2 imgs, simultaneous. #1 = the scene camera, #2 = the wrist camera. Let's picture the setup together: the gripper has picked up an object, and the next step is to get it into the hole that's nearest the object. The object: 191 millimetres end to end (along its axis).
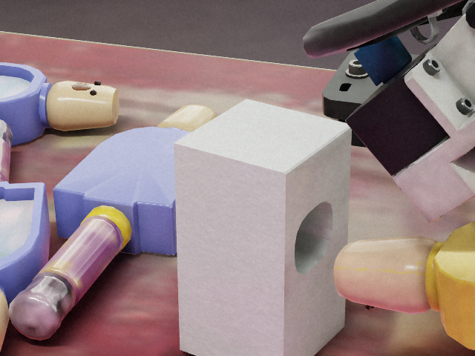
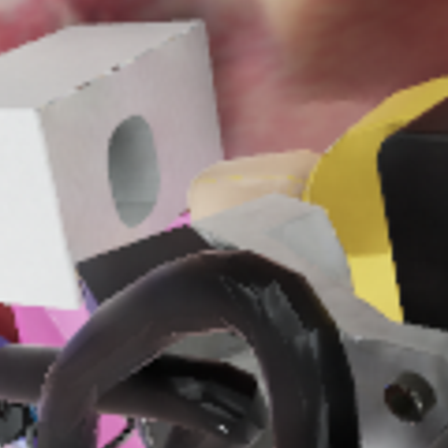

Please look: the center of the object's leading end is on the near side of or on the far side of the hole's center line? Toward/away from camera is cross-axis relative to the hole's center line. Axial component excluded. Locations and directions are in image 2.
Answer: far side
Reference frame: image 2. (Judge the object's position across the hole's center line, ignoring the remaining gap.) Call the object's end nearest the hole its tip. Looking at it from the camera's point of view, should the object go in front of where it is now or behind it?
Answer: front
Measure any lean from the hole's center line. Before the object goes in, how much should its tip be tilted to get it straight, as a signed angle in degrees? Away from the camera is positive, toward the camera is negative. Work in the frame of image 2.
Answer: -12°
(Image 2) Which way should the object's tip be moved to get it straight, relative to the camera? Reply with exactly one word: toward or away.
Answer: toward
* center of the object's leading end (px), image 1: (342, 269)
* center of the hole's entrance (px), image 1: (314, 237)
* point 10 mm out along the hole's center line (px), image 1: (338, 244)
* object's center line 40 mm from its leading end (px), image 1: (449, 276)
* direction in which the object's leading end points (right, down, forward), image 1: [-0.87, -0.03, 0.49]
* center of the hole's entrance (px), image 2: (134, 171)
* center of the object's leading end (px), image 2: (207, 205)
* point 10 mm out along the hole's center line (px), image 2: (169, 172)
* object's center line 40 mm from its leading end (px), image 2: (342, 209)
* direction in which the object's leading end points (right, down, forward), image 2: [-0.83, -0.04, 0.56]
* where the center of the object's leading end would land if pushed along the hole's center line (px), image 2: (146, 202)
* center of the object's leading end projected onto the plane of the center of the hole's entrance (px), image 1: (300, 256)
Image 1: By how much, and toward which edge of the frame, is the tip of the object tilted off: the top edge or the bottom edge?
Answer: 12° toward the bottom edge
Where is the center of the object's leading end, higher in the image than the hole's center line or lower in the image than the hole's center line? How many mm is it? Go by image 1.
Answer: lower, 8 mm
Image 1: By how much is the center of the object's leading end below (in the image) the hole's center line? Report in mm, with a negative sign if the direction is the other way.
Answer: +8
